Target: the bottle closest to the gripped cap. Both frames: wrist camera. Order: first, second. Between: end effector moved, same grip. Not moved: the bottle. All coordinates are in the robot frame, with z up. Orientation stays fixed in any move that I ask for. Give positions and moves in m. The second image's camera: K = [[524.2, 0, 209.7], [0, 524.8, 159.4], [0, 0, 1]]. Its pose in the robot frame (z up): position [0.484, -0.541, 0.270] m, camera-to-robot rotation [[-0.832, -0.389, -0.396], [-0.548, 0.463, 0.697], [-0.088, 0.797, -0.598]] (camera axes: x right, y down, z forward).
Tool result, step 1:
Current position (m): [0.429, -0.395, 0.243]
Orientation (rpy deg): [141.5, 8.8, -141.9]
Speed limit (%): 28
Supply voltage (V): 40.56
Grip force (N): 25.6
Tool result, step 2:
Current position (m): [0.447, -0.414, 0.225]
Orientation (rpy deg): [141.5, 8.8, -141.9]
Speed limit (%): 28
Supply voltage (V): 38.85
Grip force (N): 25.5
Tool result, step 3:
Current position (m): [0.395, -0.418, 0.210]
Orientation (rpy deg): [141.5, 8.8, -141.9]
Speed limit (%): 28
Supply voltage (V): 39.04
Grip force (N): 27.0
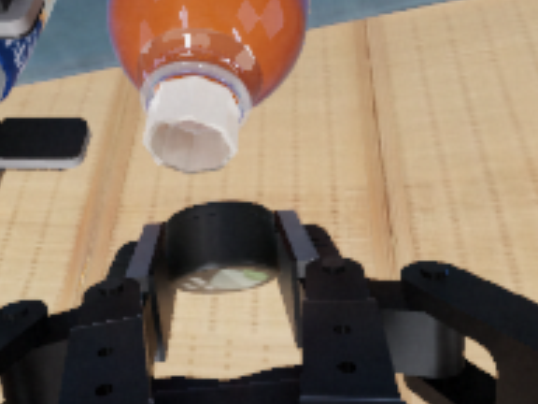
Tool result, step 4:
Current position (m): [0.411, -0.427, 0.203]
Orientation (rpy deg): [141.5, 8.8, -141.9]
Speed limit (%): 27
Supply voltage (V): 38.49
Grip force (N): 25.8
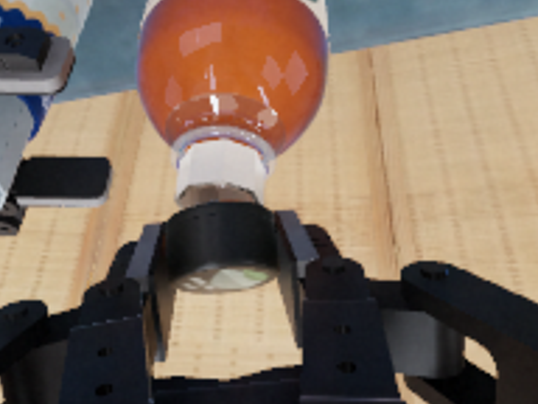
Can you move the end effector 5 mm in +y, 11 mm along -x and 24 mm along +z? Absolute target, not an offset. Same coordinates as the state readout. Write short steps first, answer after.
Now at [0.411, -0.427, 0.203]
Move by [-0.011, 0.005, 0.024]
x: 0.411 - 0.011 = 0.400
y: -0.427 + 0.005 = -0.422
z: 0.203 + 0.024 = 0.227
Answer: [0.400, -0.422, 0.227]

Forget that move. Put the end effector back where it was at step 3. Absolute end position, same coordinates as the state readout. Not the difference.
[0.395, -0.418, 0.210]
